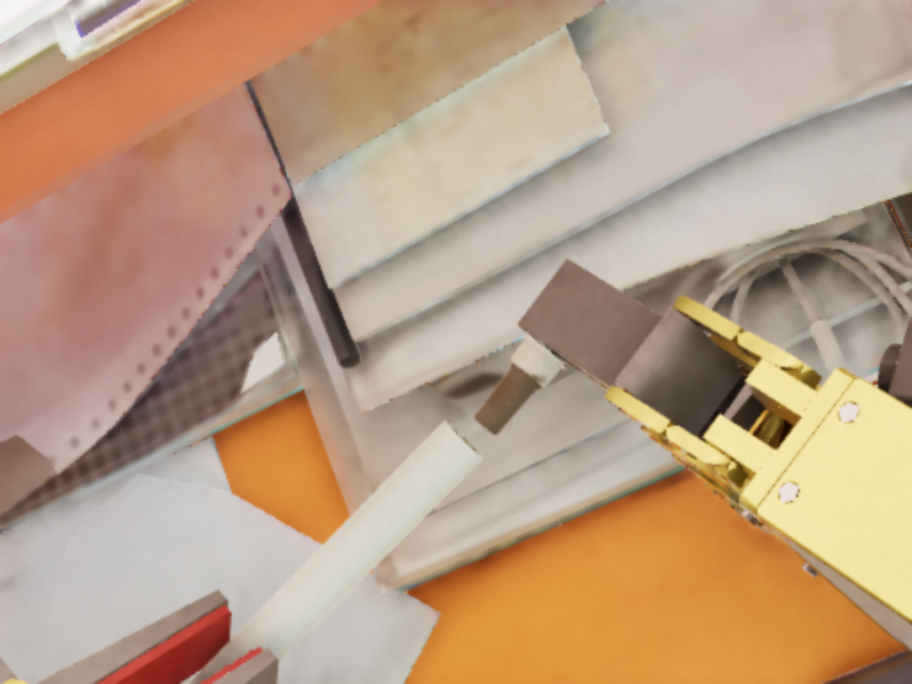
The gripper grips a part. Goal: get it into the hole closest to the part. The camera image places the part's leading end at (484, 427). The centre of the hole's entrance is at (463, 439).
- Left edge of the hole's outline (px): (447, 422)
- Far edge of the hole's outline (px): (464, 438)
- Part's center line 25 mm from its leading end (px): (540, 356)
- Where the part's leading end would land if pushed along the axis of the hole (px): (468, 443)
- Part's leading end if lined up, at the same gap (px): (480, 423)
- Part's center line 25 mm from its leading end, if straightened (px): (547, 362)
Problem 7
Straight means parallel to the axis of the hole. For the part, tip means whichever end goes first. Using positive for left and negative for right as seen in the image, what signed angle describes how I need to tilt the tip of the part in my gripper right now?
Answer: 6°
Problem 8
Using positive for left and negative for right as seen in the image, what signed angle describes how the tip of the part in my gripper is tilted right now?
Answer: -6°
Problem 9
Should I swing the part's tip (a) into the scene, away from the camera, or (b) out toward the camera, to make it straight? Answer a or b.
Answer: a
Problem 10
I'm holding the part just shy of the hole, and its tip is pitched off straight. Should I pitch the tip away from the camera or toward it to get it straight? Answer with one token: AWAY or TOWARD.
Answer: AWAY
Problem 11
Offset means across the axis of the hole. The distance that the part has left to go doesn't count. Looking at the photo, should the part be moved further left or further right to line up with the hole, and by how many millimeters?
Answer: Further left, 2 mm
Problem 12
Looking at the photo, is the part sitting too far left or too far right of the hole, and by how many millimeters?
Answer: Too far right, 2 mm
